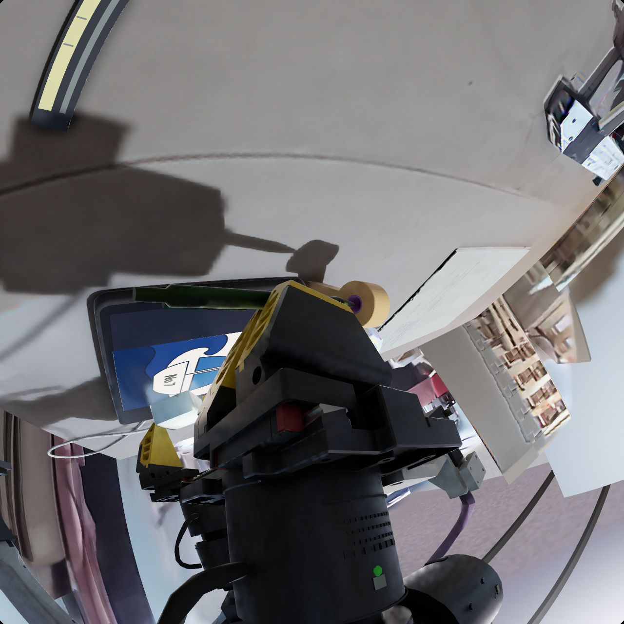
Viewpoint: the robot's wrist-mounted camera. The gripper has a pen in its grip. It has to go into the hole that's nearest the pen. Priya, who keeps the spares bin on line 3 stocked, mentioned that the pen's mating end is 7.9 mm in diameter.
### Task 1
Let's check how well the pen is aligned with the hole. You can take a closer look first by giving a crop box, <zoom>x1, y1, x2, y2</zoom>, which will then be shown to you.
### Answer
<zoom>310, 240, 410, 340</zoom>
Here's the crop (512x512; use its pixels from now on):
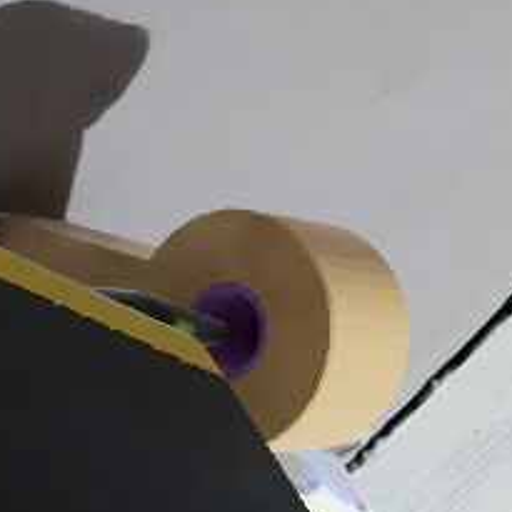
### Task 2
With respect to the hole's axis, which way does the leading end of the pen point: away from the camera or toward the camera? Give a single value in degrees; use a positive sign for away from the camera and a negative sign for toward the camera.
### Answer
-1
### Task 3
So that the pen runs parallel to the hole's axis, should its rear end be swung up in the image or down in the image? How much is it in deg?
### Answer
0°
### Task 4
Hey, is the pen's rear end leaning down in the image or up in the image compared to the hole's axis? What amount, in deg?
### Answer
0°
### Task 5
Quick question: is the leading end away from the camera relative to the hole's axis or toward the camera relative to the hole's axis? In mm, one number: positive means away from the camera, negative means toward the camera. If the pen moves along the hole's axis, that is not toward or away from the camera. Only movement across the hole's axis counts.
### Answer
-4
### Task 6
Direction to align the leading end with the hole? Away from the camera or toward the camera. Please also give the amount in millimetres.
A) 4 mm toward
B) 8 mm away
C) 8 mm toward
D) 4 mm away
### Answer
D
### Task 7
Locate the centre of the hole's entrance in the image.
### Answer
[225, 331]
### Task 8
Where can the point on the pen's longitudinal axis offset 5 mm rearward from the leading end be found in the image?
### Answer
[202, 331]
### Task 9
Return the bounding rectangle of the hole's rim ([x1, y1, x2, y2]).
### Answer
[191, 290, 259, 372]
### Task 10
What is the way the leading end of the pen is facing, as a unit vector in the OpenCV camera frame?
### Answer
[0.67, 0.01, 0.74]
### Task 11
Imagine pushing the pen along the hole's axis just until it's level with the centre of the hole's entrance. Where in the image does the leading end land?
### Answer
[246, 333]
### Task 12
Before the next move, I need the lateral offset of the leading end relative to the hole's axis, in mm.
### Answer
4 mm
